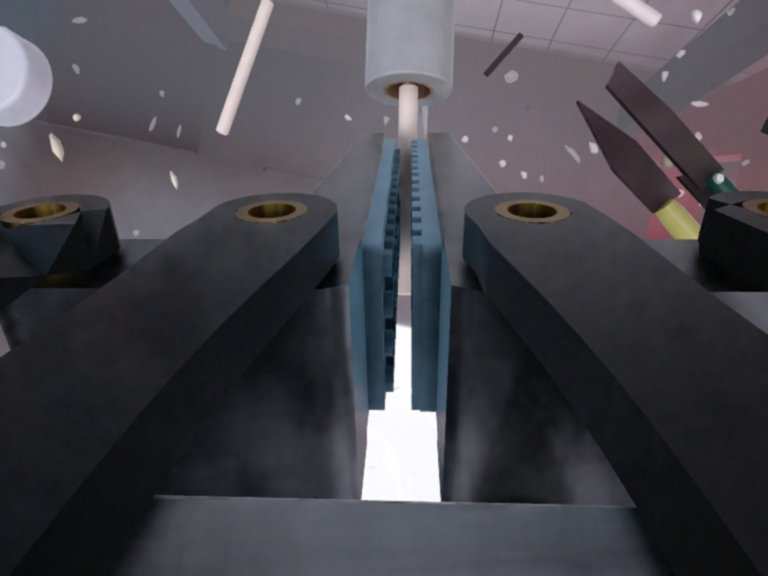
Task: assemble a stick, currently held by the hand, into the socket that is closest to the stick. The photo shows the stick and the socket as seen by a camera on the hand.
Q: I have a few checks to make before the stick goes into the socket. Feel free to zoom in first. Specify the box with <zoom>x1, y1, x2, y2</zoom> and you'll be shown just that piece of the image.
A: <zoom>310, 40, 500, 230</zoom>
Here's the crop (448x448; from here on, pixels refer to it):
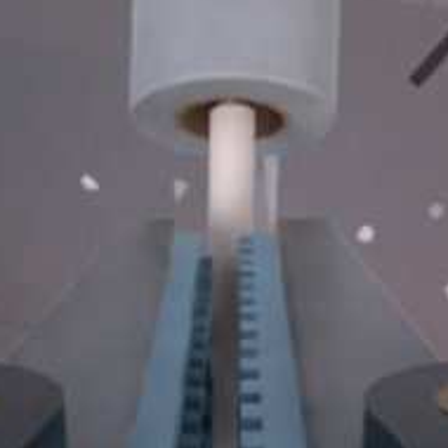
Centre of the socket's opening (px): (232, 121)
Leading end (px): (232, 108)
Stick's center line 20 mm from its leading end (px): (228, 322)
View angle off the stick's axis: 69°
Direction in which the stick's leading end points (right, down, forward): [0.02, -1.00, -0.01]
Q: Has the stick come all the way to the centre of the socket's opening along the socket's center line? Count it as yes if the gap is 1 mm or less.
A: Yes
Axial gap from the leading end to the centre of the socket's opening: 0 mm
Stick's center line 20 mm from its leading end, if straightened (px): (225, 321)
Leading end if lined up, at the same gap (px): (232, 122)
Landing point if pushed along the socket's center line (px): (232, 106)
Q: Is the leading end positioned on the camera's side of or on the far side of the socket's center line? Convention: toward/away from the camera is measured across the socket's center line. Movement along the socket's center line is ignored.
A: Camera's side
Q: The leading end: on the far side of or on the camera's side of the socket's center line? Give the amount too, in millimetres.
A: 4 mm to the camera's side
